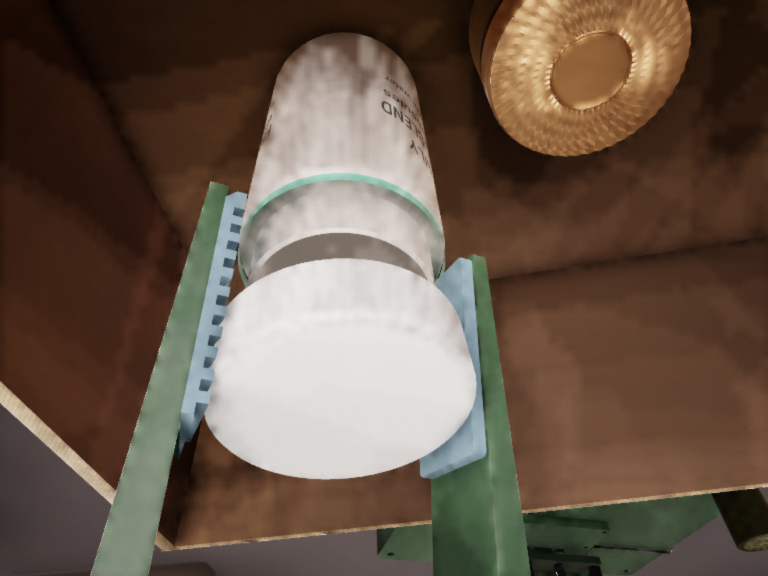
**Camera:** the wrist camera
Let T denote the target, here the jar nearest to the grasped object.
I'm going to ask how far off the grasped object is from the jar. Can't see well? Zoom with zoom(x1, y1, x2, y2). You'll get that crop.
zoom(90, 90, 460, 460)
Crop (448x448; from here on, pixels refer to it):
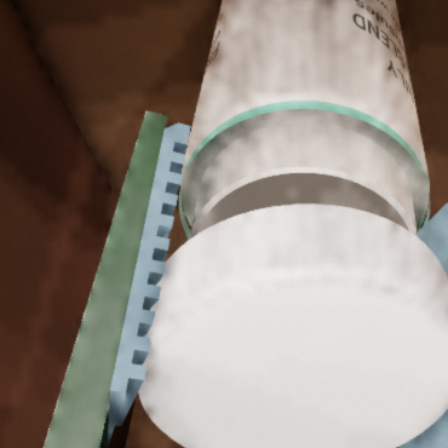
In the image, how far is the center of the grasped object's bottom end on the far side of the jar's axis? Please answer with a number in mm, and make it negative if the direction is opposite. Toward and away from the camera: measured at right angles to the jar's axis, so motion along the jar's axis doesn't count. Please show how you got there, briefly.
Leading end at (301, 313), jar at (305, 258)
Gap along the axis ≈ 15.3 mm
Pushed straight on, it lands at (303, 251)
Its miss has a component of 7.3 px to the near side
Scale that way ≈ 3.83 px/mm
Offset = 7.3 / 3.83 = 1.9 mm
Answer: -1.9
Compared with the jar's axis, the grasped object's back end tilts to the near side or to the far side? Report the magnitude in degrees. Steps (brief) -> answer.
Leading end at (301, 313)
10 mm back along its center line: (305, 361)
If it were straight, that would be at (300, 362)
The difference has a component of 0.4 px to the near side
At about 3.82 px/mm, that's 0.4 / 3.82 = 0.1 mm
Its back end leans asin(0.1 / 10) = 1° that way, so its leading end points to the far side
Answer: 1° to the near side
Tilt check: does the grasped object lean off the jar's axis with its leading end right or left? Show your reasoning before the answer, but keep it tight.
Leading end at (301, 313)
10 mm back along its center line: (305, 361)
If it were straight, that would be at (300, 362)
The difference has a component of 4.2 px right
At about 6.32 px/mm, that's 4.2 / 6.32 = 0.7 mm
Its back end leans asin(0.7 / 10) = 4° that way, so its leading end points left
Answer: Left
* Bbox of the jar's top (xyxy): [188, 166, 419, 331]
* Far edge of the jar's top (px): (303, 331)
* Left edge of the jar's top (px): (188, 256)
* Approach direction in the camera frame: [-0.04, -0.68, 0.73]
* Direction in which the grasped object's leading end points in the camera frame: [-0.11, -0.68, 0.73]
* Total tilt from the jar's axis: 4°
